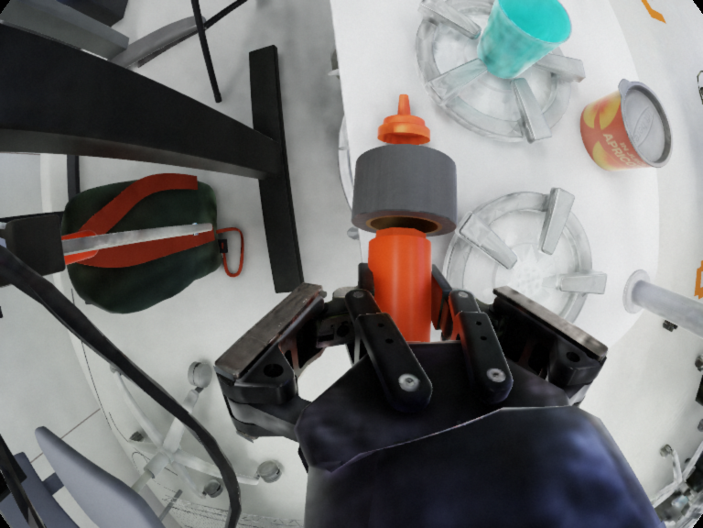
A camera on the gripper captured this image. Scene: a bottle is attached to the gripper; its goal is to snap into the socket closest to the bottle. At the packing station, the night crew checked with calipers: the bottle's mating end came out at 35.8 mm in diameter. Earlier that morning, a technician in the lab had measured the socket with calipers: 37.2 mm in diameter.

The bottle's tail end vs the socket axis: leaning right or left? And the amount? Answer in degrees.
Right, 2 degrees
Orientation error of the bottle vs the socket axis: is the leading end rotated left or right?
Left
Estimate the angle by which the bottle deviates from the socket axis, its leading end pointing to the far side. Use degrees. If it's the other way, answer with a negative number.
+4
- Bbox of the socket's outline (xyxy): [370, 216, 437, 233]
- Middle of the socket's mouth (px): x=404, y=226
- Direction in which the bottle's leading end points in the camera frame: [0.06, -0.98, 0.18]
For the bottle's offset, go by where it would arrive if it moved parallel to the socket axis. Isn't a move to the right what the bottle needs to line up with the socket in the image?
Yes
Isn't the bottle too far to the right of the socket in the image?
No
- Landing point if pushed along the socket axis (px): x=400, y=229
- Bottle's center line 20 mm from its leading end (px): x=399, y=269
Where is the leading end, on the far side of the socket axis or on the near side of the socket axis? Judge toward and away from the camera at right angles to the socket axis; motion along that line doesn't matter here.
Far side
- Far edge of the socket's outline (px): x=403, y=233
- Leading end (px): x=400, y=235
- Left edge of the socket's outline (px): x=370, y=224
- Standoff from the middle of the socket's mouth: 3.5 mm
